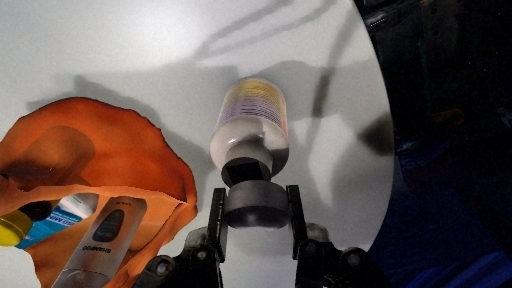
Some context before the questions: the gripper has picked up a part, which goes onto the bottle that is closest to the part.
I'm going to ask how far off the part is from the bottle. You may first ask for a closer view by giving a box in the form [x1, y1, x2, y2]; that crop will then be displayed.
[170, 110, 300, 240]
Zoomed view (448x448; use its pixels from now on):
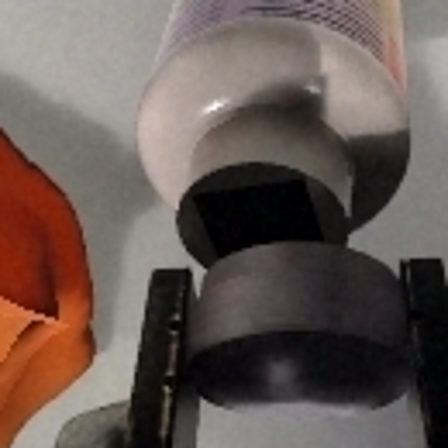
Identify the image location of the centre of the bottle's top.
(262, 228)
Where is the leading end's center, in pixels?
(300, 292)
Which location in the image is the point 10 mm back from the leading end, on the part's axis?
(300, 344)
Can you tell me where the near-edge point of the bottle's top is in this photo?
(267, 162)
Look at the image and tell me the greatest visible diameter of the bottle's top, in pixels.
173
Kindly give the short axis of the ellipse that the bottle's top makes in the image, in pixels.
124
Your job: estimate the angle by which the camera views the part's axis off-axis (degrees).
63
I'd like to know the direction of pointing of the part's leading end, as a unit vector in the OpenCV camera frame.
[0.01, -0.78, 0.62]
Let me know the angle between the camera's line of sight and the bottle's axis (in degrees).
45
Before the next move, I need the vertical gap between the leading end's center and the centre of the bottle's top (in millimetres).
7.9
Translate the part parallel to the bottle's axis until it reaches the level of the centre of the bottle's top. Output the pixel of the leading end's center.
(302, 261)
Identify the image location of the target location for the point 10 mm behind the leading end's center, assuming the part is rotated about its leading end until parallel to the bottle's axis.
(297, 336)
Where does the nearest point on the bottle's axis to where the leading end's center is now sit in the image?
(258, 260)
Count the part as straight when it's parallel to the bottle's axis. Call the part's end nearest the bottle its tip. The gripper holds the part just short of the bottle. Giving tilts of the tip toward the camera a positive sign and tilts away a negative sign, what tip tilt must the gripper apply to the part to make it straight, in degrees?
-14°
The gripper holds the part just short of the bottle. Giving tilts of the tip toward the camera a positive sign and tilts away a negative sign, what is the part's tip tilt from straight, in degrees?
+14°
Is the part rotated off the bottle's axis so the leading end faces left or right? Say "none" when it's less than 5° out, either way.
none
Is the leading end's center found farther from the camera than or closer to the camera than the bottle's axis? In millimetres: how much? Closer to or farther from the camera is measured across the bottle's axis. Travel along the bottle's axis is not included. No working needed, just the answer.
7.5 mm farther
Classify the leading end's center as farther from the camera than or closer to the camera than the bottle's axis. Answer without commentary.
farther
